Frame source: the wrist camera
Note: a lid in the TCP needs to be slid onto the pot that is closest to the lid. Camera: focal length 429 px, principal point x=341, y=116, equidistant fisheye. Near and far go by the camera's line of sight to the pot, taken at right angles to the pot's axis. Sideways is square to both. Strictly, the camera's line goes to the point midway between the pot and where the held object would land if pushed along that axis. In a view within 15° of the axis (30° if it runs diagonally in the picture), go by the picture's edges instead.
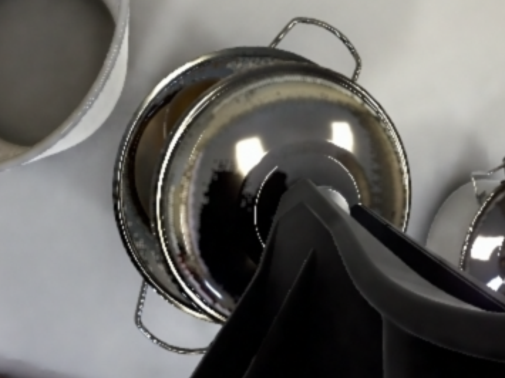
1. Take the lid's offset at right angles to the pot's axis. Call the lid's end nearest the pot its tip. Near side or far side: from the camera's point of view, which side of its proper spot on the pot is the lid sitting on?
Far side
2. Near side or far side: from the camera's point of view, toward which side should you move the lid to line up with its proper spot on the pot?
Near side
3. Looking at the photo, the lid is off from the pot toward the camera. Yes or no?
No
